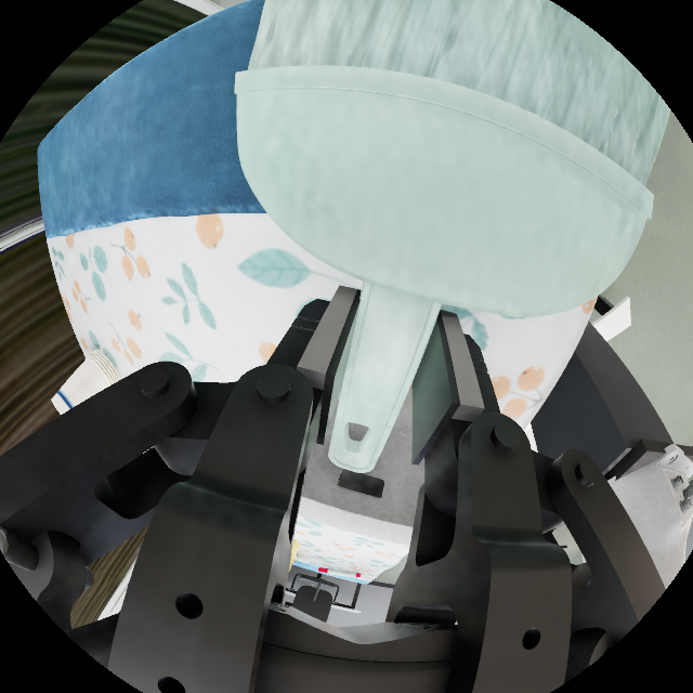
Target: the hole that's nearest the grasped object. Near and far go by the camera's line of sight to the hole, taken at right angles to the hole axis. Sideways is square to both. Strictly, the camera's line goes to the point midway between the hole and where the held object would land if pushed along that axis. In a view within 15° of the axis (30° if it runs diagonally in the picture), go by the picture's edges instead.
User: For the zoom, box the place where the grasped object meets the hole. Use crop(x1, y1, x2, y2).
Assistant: crop(240, 320, 450, 530)
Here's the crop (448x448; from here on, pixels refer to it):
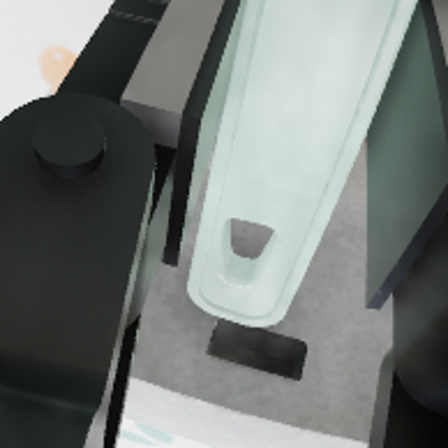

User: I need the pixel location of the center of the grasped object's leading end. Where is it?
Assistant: x=233, y=305

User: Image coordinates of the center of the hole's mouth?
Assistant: x=258, y=348

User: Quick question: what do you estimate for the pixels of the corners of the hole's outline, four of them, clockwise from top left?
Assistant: x=217, y=315, x=308, y=342, x=300, y=381, x=205, y=353

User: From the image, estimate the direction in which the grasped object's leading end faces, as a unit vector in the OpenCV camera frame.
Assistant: [-0.20, 0.82, 0.53]

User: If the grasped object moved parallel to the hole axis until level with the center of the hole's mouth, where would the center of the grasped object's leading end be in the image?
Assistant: x=220, y=338

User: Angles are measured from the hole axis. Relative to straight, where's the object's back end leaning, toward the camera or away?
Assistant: It's leaning away from the camera.

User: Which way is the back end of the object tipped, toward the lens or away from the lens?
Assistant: Away from the lens

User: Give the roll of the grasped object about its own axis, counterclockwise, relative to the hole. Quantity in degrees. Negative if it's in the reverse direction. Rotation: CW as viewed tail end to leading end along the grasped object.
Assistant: 0

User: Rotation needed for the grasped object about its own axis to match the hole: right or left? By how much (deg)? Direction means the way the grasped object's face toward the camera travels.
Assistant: 0°
